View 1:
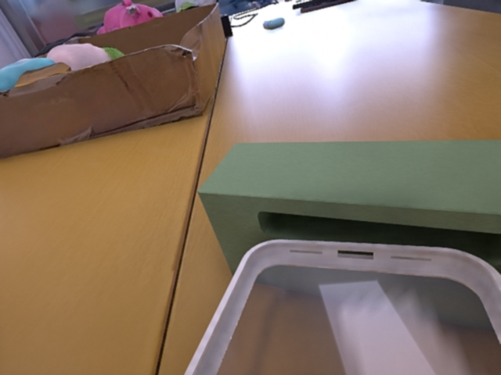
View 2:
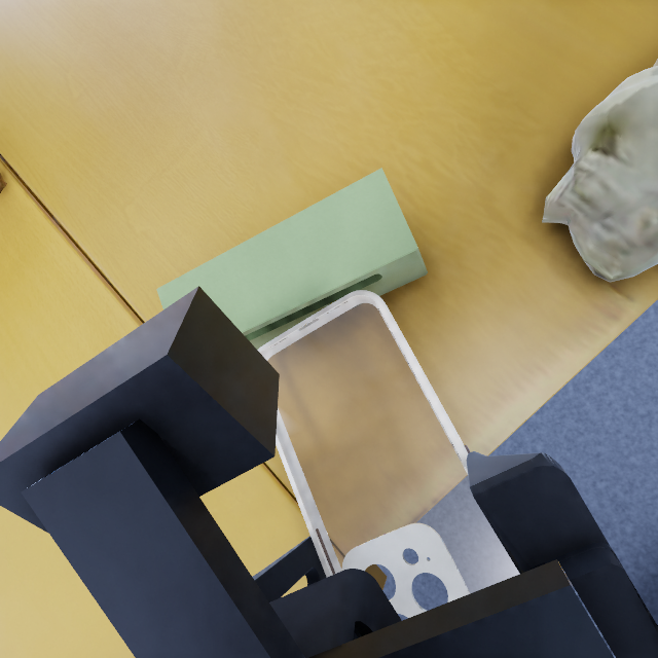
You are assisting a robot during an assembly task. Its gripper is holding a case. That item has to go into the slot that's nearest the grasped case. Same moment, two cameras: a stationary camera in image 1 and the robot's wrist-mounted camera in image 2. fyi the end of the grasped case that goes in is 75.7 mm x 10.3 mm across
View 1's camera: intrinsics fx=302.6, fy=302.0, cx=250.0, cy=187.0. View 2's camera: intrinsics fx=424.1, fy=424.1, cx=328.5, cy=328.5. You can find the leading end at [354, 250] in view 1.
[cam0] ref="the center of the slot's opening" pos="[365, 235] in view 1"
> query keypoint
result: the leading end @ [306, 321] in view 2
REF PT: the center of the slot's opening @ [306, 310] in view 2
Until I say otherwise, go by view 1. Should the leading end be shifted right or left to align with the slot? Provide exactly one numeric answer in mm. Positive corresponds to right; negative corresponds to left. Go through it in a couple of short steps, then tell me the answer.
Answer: Leading end at [354, 250], slot at [365, 235]
Gap along the axis ≈ 3.8 mm
Pushed straight in, it lands at [356, 242]
Its miss has a component of 7.7 px left
Scale that way ≈ 3.08 px/mm
Offset = 7.7 / 3.08 = 2.5 mm
Final answer: 2.5
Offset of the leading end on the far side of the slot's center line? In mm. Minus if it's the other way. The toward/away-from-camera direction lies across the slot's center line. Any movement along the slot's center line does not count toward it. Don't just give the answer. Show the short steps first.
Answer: View 1: leading end at [354, 250], slot at [365, 235]
View 2: leading end at [306, 321], slot at [306, 310]
Let g be the gap along the axis, d the offset away from view 1's camera, and s the offset to the right in view 1
s ≈ -2.5 mm
In view 1 it looks 5.7 mm out along the axis: 0.73 g + 0.69 d + 0.01 s = 5.7
In view 2 it looks 4.8 mm out along the axis: 0.97 g + 0.22 d - 0.04 s = 4.8
Solving: g = 3.9 mm, d = 4.2 mm
Final answer: 4.2
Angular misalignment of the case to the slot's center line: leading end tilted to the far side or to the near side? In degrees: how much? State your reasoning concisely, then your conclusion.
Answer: Leading end at [354, 250]
30 mm back along its center line: [353, 323]
If it were straight, that would be at [340, 332]
The difference has a component of 10.1 px to the near side
At about 1.84 px/mm, that's 10.1 / 1.84 = 5.5 mm
Its tail end leans asin(5.5 / 30) = 11° that way, so its leading end points to the far side
Final answer: 11° to the far side
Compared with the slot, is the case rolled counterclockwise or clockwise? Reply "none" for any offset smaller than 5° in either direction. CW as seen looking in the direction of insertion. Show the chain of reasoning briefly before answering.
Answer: Across its leading end, its midline runs from [270, 246] to [458, 256]
Matched to the slot, that would run from [270, 245] to [458, 257]
So it's rolled about 0°
Final answer: none
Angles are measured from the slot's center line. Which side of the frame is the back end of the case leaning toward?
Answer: Right
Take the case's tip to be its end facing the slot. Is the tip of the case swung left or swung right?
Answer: It's swung left.
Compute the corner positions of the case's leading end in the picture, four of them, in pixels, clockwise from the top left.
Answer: [268, 236], [460, 245], [456, 267], [272, 255]
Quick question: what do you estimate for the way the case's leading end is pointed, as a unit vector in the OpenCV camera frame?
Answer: [0.30, -0.47, 0.83]
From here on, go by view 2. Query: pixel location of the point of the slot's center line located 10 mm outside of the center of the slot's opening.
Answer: [313, 329]
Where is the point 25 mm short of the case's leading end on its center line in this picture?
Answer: [326, 365]
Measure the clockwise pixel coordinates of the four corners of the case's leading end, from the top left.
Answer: [252, 349], [356, 286], [362, 291], [261, 352]
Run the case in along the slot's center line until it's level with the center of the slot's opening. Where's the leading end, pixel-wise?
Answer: [303, 314]
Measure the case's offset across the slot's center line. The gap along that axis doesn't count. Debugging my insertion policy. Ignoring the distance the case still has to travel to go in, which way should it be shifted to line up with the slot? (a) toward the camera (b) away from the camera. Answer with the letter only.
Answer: a
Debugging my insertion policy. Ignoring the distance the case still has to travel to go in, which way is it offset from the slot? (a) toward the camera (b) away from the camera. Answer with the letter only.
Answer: b
